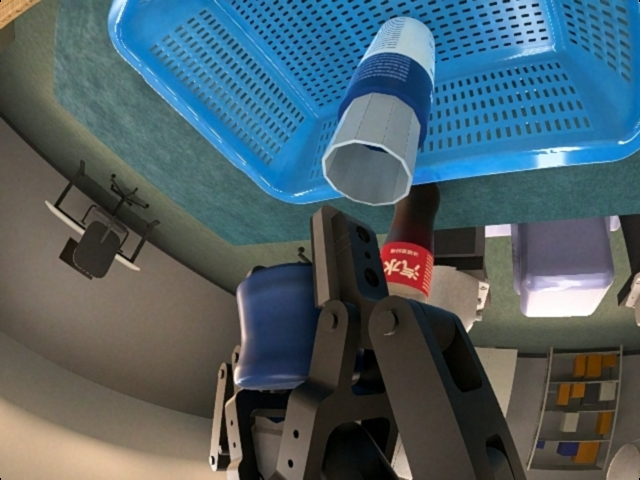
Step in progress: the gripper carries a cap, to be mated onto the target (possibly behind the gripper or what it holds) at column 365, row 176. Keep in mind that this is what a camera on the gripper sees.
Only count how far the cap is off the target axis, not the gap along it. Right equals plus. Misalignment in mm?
-12 mm

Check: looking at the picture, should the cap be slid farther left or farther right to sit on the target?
Farther right

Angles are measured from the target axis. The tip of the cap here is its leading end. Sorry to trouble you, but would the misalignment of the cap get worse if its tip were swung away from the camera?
Yes

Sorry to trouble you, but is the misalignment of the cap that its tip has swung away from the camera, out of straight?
Yes

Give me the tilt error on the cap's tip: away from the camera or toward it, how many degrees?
Away from the camera, 10°

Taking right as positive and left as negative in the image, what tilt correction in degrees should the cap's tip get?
25°

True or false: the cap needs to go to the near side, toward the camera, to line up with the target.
True

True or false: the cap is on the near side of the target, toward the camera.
False

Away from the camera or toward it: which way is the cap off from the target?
away
